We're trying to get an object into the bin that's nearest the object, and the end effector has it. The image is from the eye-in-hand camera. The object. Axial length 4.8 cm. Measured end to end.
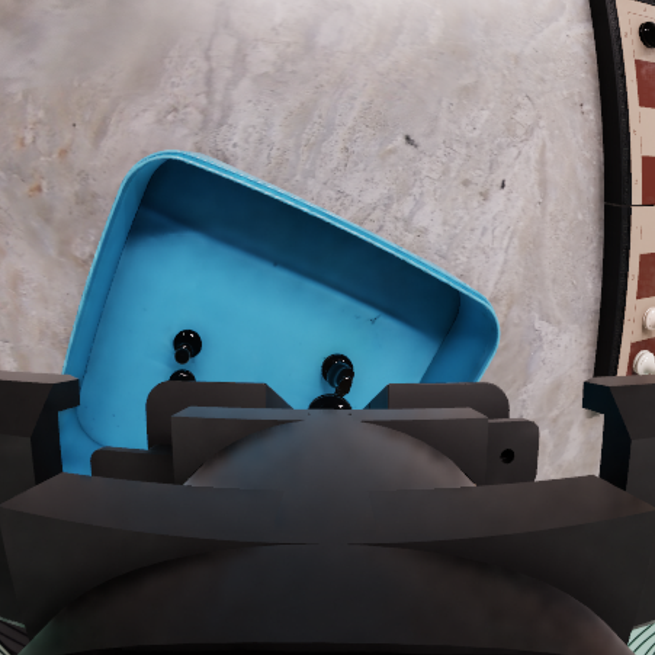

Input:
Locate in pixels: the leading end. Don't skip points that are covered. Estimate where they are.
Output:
[330, 414]
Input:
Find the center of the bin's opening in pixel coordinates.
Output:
[255, 417]
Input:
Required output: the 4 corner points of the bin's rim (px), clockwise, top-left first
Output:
[141, 139], [514, 317], [342, 583], [42, 488]
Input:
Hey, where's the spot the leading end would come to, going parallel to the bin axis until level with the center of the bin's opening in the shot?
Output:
[326, 402]
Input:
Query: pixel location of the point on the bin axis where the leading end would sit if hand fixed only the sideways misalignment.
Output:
[255, 430]
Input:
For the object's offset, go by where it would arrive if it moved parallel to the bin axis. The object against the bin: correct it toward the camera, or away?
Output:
away
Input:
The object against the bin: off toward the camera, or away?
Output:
toward the camera
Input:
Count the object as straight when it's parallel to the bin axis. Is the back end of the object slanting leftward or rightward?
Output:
It slants leftward.
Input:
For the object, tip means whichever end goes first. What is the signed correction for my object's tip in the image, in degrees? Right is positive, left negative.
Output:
-7.0°
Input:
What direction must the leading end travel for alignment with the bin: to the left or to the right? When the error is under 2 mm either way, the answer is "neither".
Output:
left
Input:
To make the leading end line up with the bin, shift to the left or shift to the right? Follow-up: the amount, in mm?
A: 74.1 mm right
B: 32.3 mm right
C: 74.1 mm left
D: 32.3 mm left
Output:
D
